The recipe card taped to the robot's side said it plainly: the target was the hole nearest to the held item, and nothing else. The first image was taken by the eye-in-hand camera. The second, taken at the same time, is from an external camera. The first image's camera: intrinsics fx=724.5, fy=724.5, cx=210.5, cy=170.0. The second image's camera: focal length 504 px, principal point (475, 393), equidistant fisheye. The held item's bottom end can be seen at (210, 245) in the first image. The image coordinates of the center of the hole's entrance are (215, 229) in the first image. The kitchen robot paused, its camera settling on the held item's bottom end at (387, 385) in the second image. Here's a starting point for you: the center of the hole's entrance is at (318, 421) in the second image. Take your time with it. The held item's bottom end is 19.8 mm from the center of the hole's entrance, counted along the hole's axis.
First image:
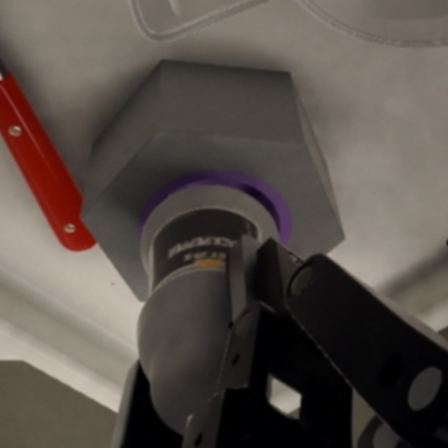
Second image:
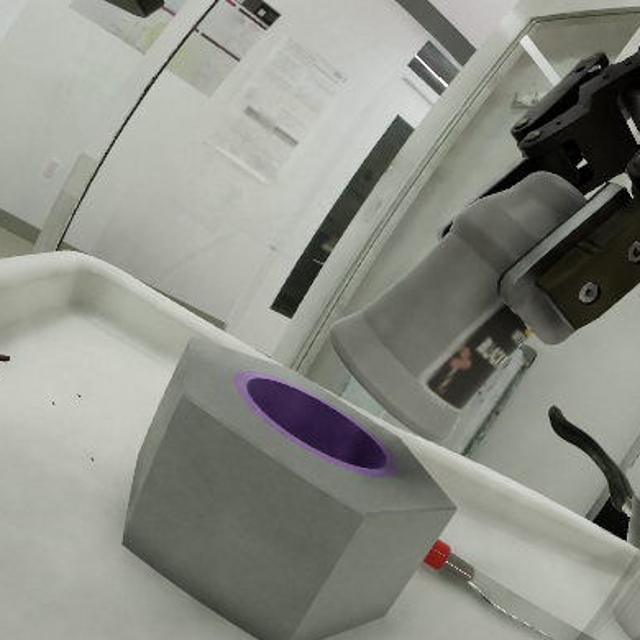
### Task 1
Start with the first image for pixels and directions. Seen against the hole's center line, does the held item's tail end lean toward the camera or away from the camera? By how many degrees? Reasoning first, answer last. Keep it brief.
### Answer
Leading end at (210, 245)
50 mm back along its center line: (210, 345)
If it were straight, that would be at (215, 377)
The difference has a component of 28.0 px toward the camera
At about 2.36 px/mm, that's 28.0 / 2.36 = 11.9 mm
Its tail end leans asin(11.9 / 50) = 14° that way, so its leading end points away from the camera
Answer: toward, 14°
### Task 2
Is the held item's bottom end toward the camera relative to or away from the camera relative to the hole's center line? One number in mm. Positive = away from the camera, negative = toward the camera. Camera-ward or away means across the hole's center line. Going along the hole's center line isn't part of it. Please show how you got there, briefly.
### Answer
The first image: leading end at (210, 245), hole at (215, 229)
The second image: leading end at (387, 385), hole at (318, 421)
Let g be the gap along the axis, d the offset away from the first image's camera, and s the offset to the right in the first image
s ≈ -1.8 mm
In the first image it looks 4.9 mm out along the axis: 0.68 g + 0.73 d = 4.9
In the second image it looks 18.0 mm out along the axis: 0.96 g + 0.13 d - 0.24 s = 18.0
Solving: g = 19.9 mm, d = -11.8 mm
Answer: -11.8
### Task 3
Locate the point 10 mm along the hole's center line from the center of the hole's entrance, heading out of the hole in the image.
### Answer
(215, 250)
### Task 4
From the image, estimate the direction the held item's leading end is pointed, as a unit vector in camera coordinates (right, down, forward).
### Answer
[0.00, -0.42, 0.91]
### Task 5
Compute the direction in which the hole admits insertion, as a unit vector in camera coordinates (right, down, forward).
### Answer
[-0.03, -0.62, 0.78]
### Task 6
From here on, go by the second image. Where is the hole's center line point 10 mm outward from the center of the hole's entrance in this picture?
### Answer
(335, 391)
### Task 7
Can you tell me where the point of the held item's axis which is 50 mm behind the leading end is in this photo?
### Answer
(520, 255)
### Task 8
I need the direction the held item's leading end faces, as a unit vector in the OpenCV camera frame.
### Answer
[-0.72, 0.69, 0.10]
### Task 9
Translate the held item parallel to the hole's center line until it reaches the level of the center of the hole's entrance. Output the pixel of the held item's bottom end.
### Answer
(350, 445)
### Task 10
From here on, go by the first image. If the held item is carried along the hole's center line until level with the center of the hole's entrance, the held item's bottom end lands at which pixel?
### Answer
(208, 205)
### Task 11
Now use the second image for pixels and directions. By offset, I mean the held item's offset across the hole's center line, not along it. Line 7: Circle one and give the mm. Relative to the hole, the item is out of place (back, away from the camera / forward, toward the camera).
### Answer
Forward, toward the camera, 3.5 mm
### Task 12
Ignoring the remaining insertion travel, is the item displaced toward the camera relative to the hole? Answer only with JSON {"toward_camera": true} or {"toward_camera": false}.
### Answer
{"toward_camera": true}
